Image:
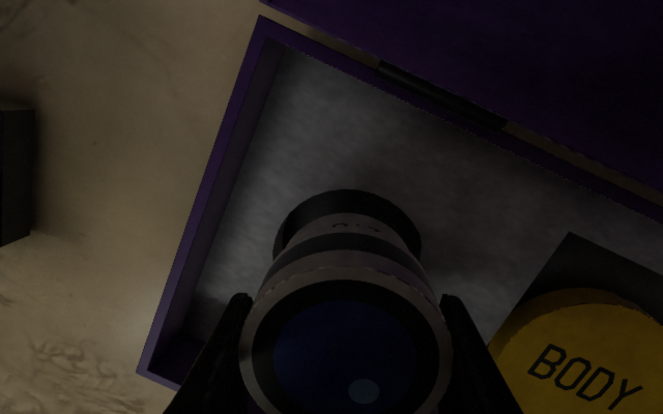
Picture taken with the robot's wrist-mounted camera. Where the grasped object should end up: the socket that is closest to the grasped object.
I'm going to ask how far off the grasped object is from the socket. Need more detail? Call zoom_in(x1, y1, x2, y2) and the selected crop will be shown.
zoom_in(220, 94, 540, 414)
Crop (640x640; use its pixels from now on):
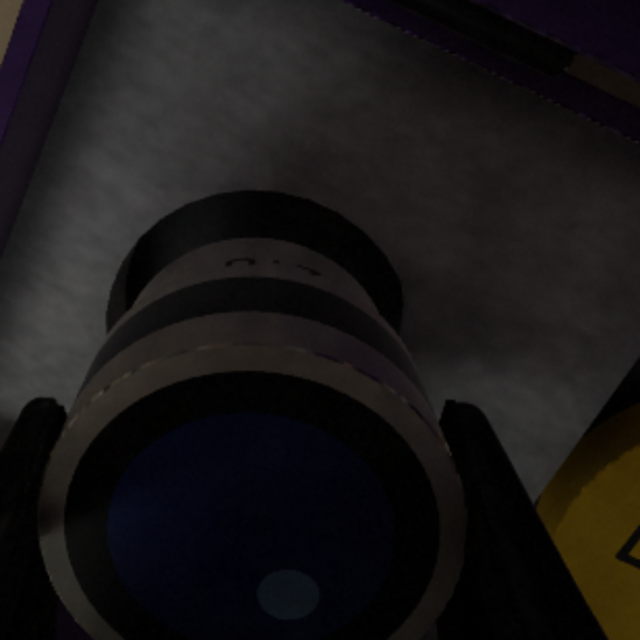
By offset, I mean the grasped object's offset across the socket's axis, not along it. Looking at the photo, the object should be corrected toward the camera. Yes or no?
Yes
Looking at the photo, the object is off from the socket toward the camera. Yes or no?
No
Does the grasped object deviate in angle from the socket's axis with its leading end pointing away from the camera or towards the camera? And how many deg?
0°
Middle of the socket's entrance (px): [255, 338]
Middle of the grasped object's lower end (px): [253, 363]
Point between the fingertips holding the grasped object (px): [252, 429]
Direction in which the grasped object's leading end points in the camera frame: [0.05, -0.30, 0.95]
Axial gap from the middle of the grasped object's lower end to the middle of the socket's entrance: 5.1 mm
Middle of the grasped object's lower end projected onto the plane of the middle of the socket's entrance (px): [255, 351]
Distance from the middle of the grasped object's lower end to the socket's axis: 2.6 mm
